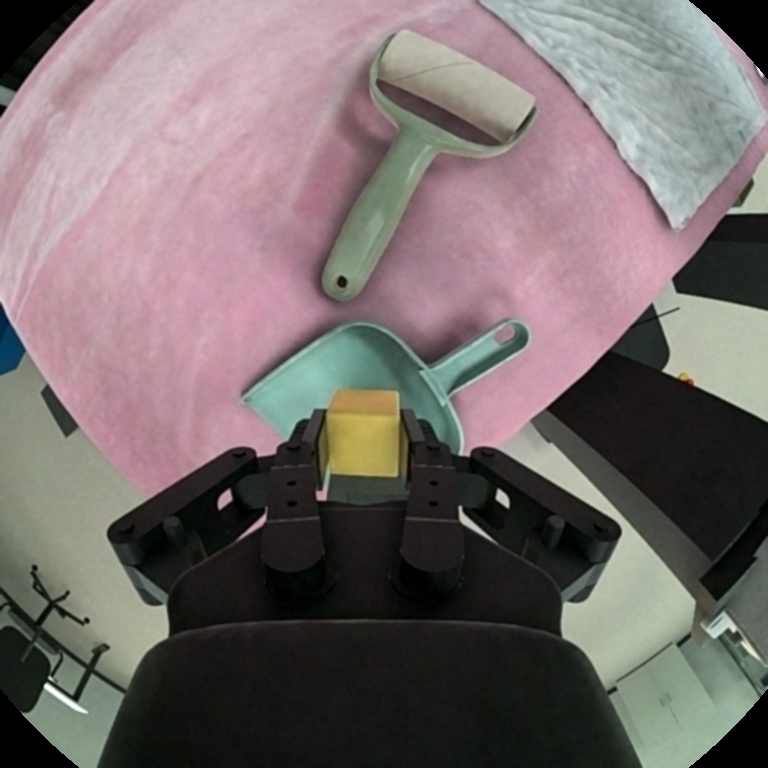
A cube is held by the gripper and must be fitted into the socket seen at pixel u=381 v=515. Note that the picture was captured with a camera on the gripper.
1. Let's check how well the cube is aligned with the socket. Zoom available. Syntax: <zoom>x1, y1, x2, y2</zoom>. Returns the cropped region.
<zoom>240, 360, 470, 590</zoom>
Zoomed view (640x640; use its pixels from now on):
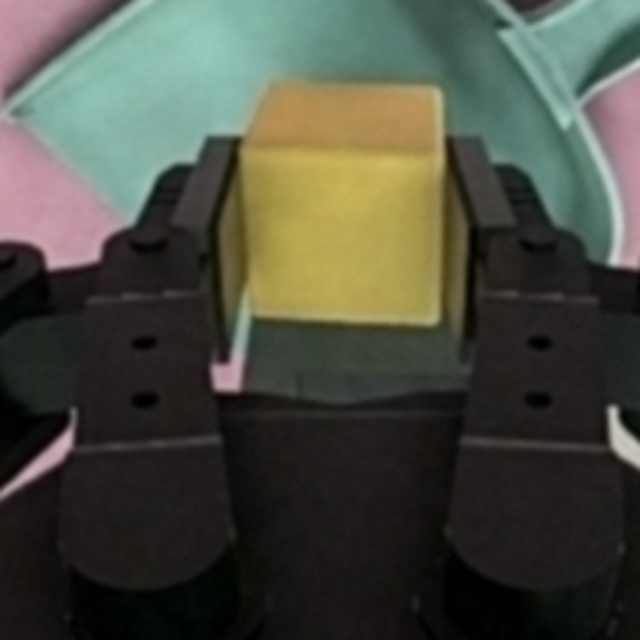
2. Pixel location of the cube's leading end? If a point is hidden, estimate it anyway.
(350, 275)
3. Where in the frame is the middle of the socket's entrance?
(392, 432)
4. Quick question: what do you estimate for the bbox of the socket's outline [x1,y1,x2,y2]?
[287, 370, 507, 503]
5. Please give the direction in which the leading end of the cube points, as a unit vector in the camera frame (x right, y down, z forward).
[-0.02, 0.95, 0.30]
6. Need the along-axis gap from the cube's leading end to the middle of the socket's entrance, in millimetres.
19 mm
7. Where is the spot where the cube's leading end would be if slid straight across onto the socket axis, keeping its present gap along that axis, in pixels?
(395, 341)
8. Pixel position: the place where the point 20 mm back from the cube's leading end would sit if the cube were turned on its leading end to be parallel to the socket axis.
(350, 175)
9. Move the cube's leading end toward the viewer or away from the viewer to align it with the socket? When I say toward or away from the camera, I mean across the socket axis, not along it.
Toward
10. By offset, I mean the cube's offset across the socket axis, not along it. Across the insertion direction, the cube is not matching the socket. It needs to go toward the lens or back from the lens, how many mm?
Toward the lens, 21 mm.
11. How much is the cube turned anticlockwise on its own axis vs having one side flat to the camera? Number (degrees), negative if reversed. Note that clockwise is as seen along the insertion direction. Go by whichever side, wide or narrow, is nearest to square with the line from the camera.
-4
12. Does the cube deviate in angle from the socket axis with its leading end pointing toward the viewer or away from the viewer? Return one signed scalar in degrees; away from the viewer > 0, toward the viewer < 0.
0
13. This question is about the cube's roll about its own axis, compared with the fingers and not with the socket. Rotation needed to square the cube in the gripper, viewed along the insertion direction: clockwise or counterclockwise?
Counterclockwise
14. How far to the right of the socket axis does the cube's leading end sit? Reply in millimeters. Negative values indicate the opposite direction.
-8
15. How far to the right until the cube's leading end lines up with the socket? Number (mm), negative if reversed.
+8
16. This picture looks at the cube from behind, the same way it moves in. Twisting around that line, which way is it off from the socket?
Clockwise.
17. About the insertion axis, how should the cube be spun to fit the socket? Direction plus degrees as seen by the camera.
CCW 5°
